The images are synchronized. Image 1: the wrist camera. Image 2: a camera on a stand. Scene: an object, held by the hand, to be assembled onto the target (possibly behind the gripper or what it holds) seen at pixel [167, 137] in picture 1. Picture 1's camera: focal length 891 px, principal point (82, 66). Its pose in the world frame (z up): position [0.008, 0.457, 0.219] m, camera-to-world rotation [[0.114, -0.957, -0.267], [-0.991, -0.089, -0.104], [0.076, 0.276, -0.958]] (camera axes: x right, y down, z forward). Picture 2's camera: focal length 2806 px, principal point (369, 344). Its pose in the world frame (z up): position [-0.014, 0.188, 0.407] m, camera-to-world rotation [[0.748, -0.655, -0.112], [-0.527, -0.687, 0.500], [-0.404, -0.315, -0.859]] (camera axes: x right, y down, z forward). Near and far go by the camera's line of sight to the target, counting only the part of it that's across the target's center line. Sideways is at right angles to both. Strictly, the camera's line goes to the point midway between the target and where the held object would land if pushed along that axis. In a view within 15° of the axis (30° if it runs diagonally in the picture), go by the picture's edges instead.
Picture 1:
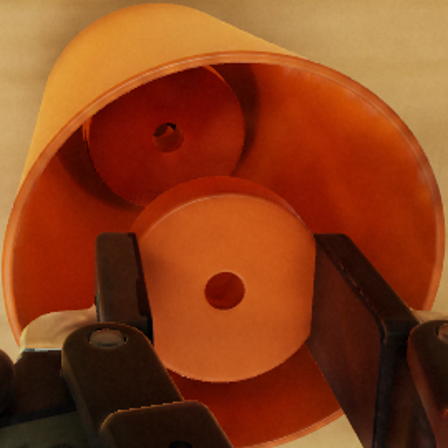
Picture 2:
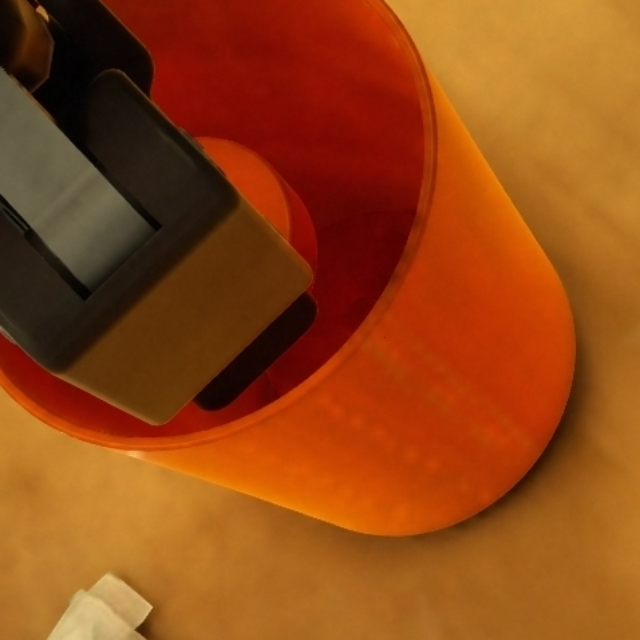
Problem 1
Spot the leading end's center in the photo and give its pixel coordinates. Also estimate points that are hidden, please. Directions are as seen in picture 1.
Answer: (215, 267)

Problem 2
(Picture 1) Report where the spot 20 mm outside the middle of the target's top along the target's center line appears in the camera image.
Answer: (183, 170)

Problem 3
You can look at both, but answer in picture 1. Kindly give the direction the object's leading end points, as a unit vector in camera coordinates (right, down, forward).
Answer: [-0.03, -0.20, 0.98]

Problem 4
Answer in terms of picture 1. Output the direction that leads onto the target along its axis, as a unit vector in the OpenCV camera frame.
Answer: [-0.08, -0.28, 0.96]

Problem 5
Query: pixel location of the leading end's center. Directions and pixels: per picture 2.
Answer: (203, 280)

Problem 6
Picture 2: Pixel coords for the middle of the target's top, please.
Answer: (362, 317)

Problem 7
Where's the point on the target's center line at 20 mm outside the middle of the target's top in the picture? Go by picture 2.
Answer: (309, 275)

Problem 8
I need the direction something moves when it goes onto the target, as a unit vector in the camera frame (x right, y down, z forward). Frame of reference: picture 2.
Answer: [0.40, 0.31, 0.86]

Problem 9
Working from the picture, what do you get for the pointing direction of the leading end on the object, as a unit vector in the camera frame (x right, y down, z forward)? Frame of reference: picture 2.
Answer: [0.37, 0.40, 0.84]

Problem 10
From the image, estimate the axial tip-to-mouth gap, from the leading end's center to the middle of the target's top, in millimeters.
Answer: 43 mm

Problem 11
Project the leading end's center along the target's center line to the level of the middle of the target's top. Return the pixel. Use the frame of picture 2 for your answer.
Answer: (327, 371)

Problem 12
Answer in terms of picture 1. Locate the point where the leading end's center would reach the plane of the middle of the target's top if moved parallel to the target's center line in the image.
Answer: (175, 177)

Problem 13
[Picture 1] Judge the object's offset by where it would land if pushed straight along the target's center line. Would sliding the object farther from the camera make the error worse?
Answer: Yes

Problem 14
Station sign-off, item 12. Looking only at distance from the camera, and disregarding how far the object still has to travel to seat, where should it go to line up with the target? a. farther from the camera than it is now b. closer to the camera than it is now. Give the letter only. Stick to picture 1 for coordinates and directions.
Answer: b

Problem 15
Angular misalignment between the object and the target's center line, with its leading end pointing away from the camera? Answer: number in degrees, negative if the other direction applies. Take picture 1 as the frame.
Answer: 5

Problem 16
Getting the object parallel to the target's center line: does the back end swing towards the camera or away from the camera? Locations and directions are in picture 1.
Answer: Away

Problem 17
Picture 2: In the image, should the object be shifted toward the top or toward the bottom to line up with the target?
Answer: Toward the top

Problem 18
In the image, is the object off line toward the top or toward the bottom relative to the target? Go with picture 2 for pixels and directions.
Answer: Toward the bottom
